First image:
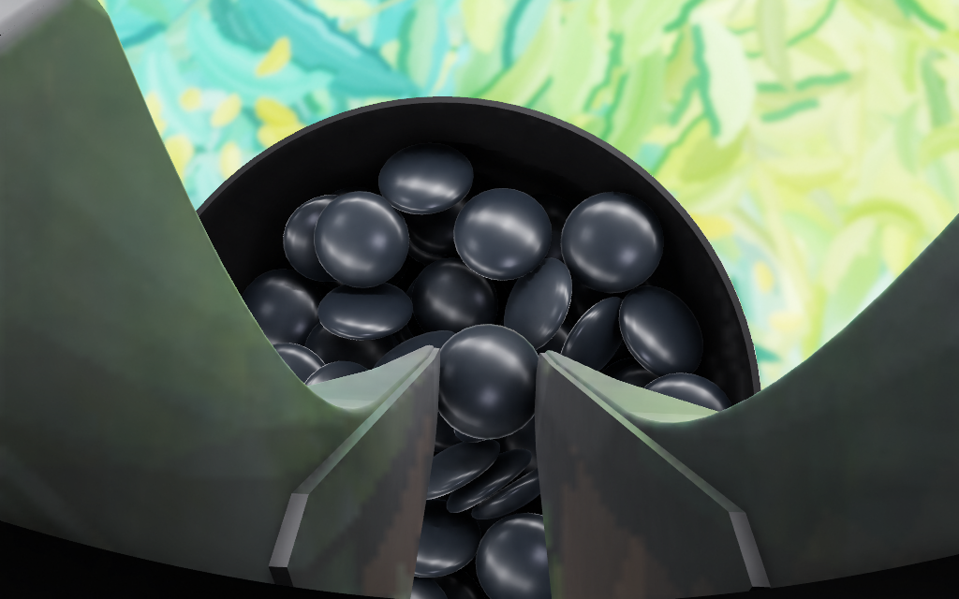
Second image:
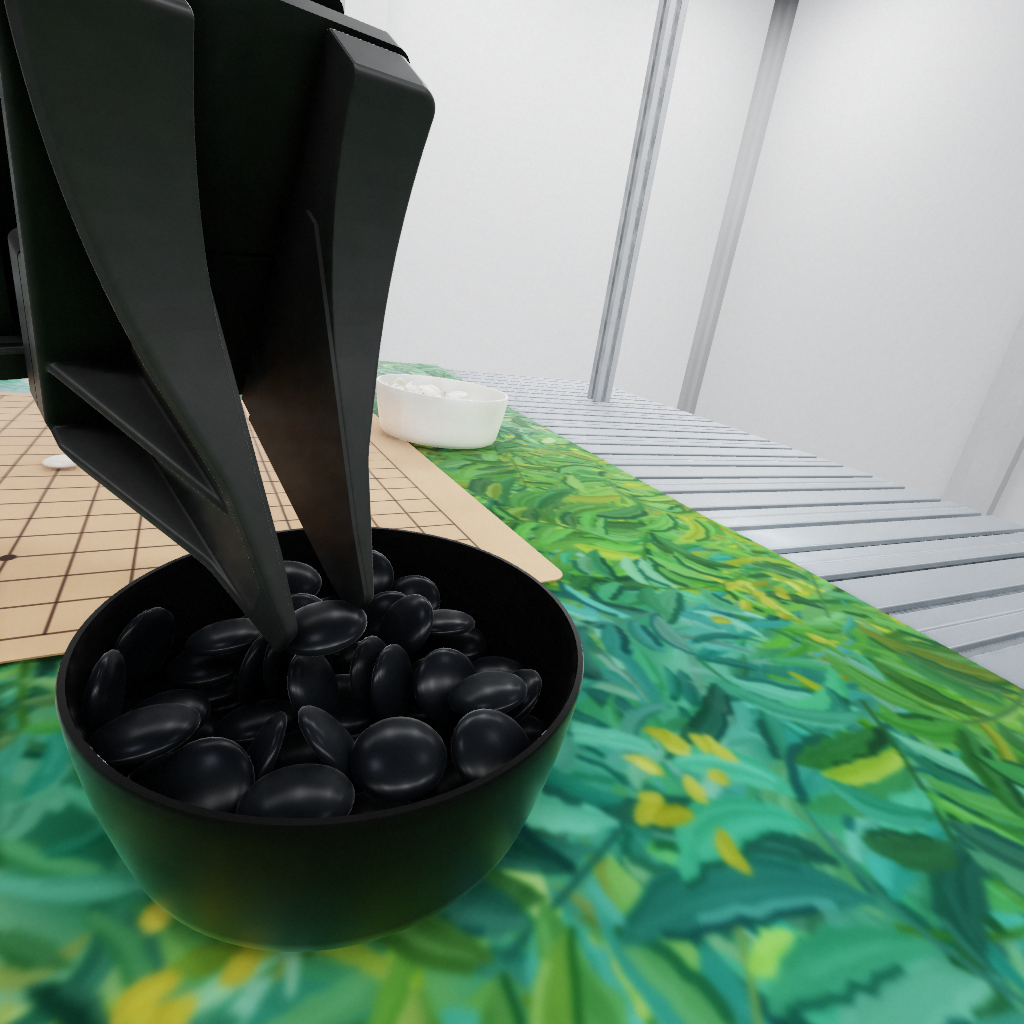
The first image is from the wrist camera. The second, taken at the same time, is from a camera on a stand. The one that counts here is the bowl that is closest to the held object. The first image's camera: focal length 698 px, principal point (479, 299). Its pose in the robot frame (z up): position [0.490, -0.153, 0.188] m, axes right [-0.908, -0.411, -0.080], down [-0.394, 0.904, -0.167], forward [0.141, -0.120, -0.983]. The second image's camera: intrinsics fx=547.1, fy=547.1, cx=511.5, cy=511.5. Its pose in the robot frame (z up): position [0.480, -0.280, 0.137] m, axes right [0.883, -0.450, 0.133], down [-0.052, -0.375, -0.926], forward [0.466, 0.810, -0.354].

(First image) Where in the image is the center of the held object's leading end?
(487, 381)
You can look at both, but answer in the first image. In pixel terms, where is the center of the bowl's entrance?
(427, 401)
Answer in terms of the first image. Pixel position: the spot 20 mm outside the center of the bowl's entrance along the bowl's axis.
(408, 398)
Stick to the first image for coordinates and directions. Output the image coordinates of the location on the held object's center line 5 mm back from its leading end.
(489, 381)
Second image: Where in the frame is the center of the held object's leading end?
(324, 631)
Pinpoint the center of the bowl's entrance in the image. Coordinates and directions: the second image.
(354, 618)
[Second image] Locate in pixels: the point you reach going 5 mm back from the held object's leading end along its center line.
(321, 615)
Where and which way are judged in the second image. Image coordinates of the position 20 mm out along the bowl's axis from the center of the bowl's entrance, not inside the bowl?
(356, 554)
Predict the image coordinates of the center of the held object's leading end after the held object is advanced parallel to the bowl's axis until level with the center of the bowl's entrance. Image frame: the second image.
(323, 641)
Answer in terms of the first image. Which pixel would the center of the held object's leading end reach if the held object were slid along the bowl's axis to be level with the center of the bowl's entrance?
(488, 381)
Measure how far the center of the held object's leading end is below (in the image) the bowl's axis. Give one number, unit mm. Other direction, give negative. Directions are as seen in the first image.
-3.8
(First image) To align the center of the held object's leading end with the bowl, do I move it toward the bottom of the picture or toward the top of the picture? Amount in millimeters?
3.8 mm down
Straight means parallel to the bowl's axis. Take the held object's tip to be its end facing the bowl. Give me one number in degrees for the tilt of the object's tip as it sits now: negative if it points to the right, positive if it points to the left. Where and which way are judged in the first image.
+8°
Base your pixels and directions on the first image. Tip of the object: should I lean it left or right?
Right.
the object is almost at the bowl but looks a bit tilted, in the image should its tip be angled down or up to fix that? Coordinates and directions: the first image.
its tip should be angled down.
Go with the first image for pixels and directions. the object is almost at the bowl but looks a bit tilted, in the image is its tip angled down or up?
its tip is angled up.
